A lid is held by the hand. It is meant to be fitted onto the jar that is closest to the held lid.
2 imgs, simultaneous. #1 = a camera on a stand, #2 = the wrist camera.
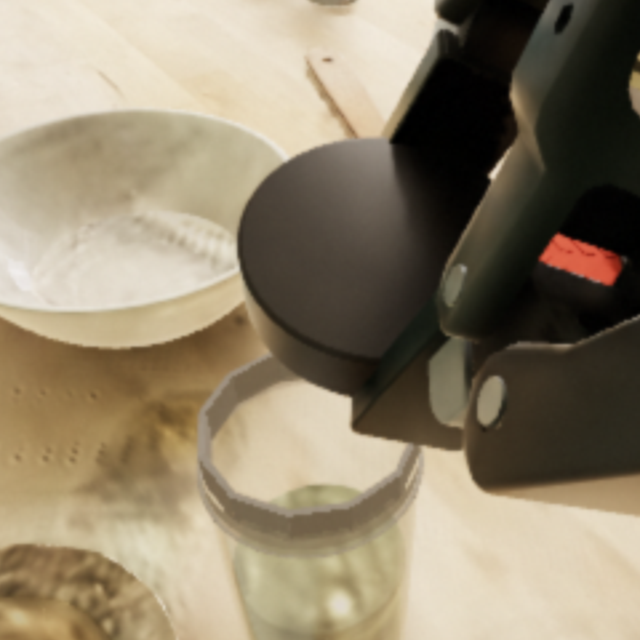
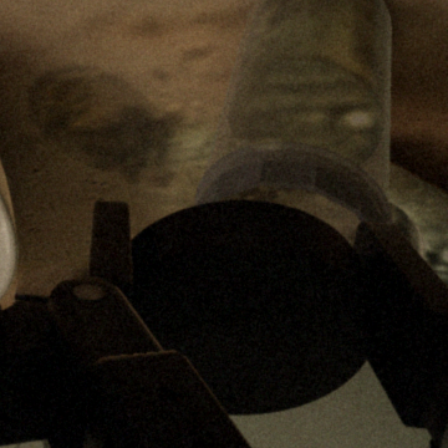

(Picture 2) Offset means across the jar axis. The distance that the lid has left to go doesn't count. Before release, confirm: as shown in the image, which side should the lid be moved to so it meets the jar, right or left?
Right
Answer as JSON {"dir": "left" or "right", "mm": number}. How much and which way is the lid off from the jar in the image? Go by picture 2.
{"dir": "left", "mm": 9}
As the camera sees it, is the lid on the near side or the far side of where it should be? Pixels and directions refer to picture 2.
the near side
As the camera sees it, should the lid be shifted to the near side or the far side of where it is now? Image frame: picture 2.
the far side
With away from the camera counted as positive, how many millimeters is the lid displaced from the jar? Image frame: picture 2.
-15 mm
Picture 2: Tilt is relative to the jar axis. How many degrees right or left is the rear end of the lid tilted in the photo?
12.9° right.
